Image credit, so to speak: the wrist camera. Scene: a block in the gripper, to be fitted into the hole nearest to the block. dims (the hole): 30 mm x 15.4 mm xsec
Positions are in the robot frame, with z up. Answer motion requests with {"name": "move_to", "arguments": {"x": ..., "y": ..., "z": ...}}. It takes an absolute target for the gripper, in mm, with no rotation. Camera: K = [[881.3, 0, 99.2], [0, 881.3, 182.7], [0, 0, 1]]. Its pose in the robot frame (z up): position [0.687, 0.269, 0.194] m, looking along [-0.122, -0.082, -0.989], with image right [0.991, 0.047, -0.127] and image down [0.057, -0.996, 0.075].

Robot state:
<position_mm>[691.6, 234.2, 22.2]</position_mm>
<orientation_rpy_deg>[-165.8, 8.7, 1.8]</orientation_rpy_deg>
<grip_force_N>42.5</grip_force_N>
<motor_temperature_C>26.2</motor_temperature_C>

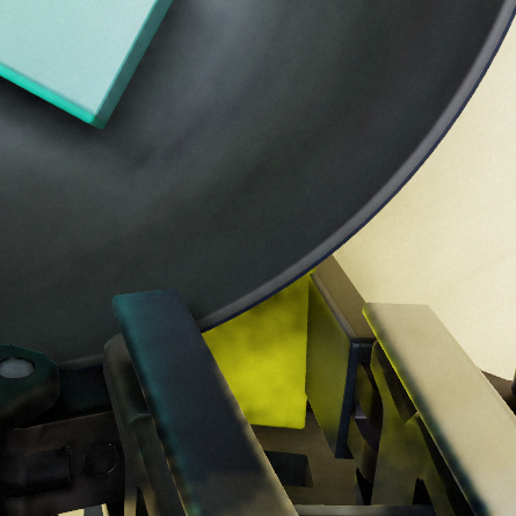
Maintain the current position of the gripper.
{"name": "move_to", "arguments": {"x": 691.6, "y": 234.2, "z": 22.2}}
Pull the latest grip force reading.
42.5 N
